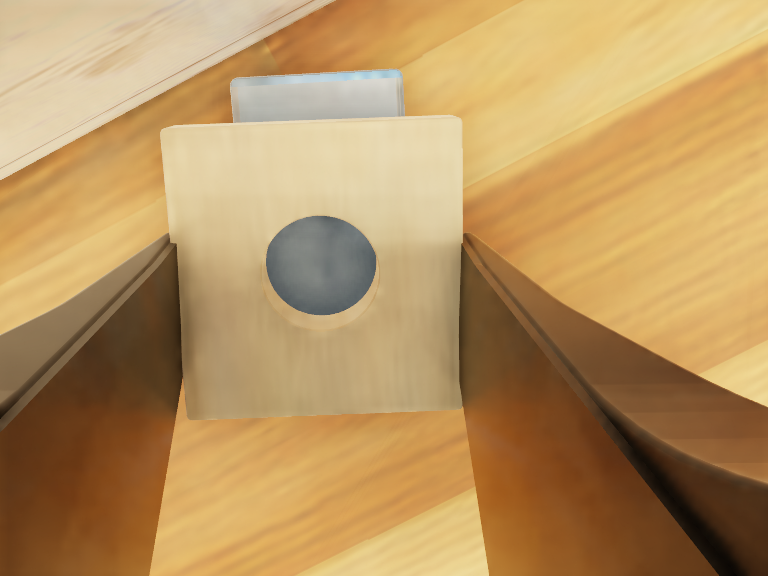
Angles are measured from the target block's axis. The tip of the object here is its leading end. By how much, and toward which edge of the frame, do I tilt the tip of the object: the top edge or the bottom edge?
2.4° toward the bottom edge

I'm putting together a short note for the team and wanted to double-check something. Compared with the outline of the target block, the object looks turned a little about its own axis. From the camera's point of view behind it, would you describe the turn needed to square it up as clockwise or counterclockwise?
Counterclockwise

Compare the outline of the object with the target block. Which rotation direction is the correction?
Counterclockwise

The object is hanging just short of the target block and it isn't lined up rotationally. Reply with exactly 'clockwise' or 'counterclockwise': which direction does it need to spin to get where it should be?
counterclockwise

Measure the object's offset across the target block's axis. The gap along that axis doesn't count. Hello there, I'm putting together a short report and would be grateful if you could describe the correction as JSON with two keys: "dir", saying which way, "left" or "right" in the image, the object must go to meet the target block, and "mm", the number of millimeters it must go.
{"dir": "right", "mm": 0.9}

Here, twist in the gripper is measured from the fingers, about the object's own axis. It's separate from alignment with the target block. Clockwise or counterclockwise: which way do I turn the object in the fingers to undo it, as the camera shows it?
clockwise
